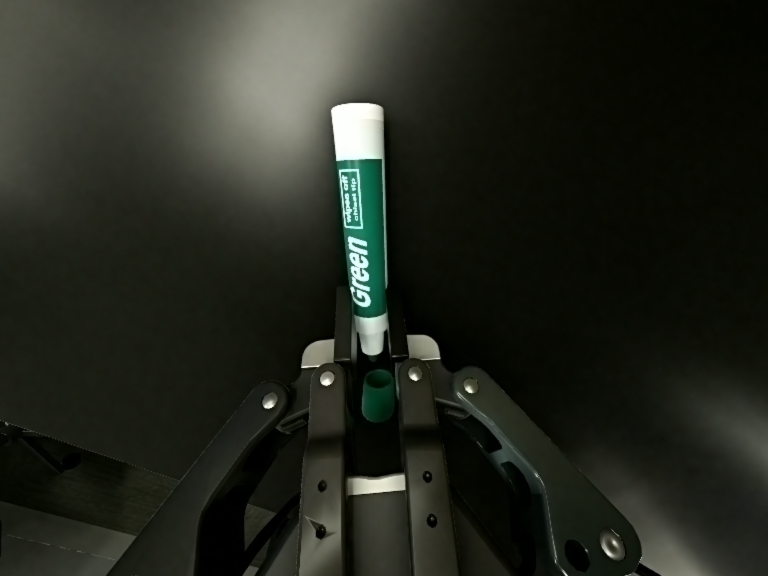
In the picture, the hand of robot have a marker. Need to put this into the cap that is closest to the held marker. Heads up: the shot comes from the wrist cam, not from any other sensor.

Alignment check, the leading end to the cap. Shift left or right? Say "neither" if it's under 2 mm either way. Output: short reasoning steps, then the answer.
Leading end at [373, 360], cap at [379, 378]
Gap along the axis ≈ 10.9 mm
Pushed straight in, it lands at [374, 376]
Its miss has a component of 5.0 px left
Scale that way ≈ 1.86 px/mm
Offset = 5.0 / 1.86 = 2.7 mm
Final answer: right
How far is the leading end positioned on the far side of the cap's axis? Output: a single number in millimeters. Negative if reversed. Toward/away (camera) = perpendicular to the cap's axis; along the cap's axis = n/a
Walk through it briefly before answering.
Leading end at [373, 360], cap at [379, 378]
Gap along the axis ≈ 10.9 mm
Pushed straight in, it lands at [374, 376]
Its miss has a component of 2.6 px farther from the camera
Scale that way ≈ 1.32 px/mm
Offset = 2.6 / 1.32 = 2.0 mm
Final answer: 2.0
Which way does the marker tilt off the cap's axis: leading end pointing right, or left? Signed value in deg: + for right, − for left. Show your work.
Leading end at [373, 360]
50 mm back along its center line: [367, 270]
If it were straight, that would be at [369, 270]
The difference has a component of 2.0 px left
At about 2.23 px/mm, that's 2.0 / 2.23 = 0.9 mm
Its back end leans asin(0.9 / 50) = 1° that way, so its leading end points right
Final answer: 1
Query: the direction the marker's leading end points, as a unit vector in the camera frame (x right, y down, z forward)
[0.04, 0.91, 0.40]
